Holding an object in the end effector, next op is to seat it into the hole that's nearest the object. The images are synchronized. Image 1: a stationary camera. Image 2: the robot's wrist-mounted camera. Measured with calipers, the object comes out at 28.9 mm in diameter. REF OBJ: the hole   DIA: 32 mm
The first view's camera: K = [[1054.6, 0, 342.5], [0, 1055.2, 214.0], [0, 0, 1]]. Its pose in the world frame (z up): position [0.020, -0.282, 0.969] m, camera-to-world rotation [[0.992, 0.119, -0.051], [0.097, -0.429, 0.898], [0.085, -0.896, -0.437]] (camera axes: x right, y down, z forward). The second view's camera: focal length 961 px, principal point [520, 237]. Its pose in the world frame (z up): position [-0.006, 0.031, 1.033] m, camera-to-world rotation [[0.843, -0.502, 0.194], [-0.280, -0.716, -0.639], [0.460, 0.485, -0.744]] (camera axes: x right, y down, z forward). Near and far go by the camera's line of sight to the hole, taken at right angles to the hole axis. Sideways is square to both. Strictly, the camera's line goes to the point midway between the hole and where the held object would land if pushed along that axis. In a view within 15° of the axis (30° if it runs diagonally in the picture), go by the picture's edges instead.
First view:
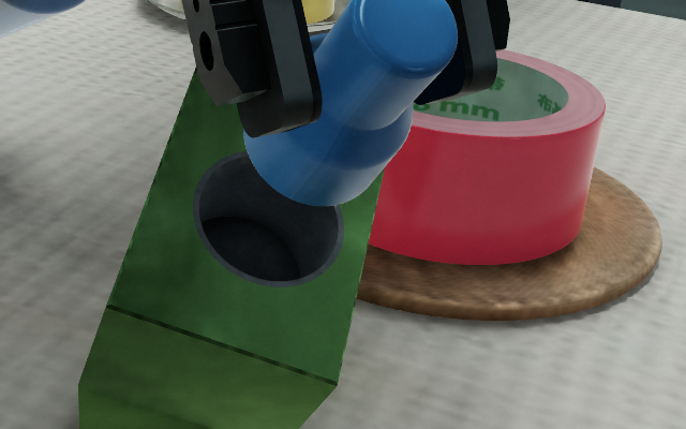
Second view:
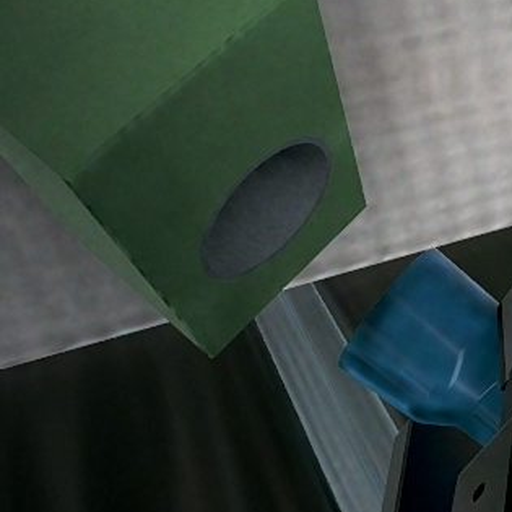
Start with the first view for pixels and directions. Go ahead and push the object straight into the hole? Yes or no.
No. Tilt the object's rear end 5 deg to the left and 9 deg further from the camera, pivoting on its leading end. Then guide it straight in.
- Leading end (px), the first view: [313, 137]
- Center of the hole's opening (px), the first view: [270, 216]
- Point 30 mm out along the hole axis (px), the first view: [311, 142]
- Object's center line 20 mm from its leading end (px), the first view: [348, 94]
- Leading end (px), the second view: [387, 306]
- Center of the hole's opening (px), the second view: [269, 209]
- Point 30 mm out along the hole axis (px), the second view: [380, 300]
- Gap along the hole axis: 32 mm
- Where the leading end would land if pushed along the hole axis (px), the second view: [269, 210]
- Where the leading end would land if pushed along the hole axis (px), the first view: [269, 216]
